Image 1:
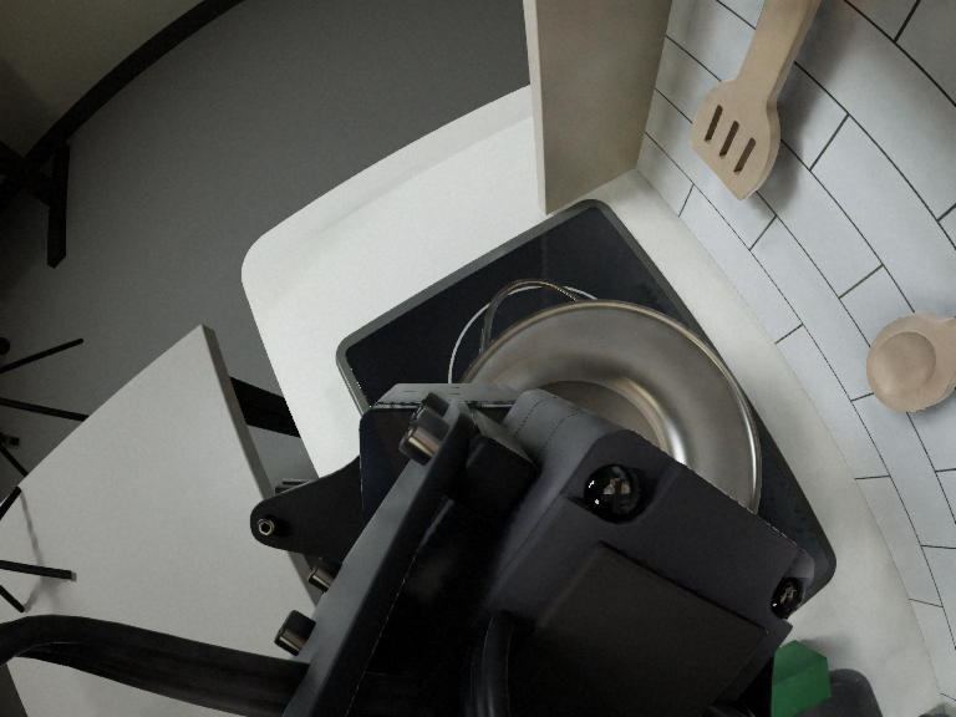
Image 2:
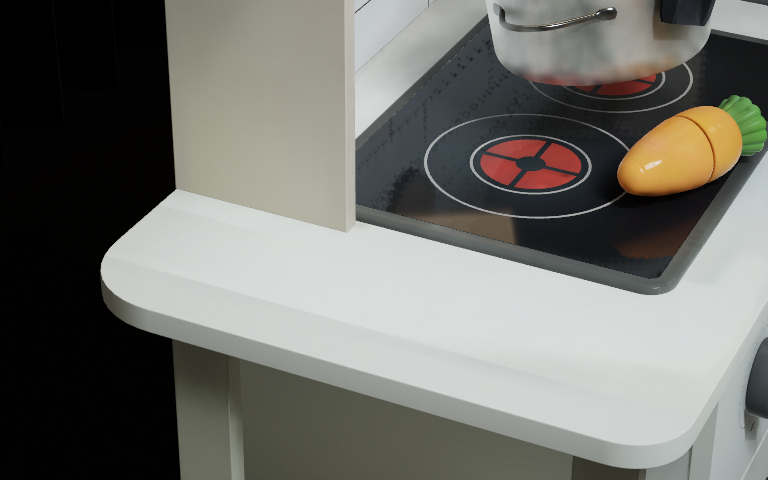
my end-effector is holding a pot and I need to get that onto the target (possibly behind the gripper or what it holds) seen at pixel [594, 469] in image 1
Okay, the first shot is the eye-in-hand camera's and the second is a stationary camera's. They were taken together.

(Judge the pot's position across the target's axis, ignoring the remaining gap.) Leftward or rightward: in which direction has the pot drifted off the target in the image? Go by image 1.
Leftward

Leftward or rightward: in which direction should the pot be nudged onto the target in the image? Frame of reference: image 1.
Rightward

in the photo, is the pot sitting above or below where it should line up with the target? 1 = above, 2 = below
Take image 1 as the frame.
2

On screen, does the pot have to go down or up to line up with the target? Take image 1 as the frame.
Up

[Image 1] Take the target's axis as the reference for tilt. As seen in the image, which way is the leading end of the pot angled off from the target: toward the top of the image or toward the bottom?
bottom

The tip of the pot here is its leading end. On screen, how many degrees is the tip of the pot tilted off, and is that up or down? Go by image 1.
2°, down

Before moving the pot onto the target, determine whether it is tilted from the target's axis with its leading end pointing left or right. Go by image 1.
Left

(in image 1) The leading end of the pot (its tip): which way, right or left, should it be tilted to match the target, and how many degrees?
Right, 12°

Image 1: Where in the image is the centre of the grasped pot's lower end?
(576,475)

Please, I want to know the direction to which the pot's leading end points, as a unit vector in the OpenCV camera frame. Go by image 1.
[-0.08, 0.29, 0.95]

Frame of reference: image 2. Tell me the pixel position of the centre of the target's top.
(579,118)

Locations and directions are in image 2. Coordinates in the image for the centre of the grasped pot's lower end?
(604,56)

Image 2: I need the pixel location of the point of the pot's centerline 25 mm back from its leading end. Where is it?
(599,9)

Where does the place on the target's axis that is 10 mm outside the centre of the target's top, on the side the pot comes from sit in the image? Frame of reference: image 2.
(580,101)

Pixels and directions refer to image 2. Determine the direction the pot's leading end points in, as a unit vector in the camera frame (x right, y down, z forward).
[0.14, 0.92, 0.38]

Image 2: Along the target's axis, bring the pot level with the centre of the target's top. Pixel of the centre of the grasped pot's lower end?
(599,125)

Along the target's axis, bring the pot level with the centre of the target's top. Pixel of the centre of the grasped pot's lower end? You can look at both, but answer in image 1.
(571,477)

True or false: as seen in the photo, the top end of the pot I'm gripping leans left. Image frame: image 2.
True

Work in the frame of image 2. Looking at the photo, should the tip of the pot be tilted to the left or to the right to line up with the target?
To the left.
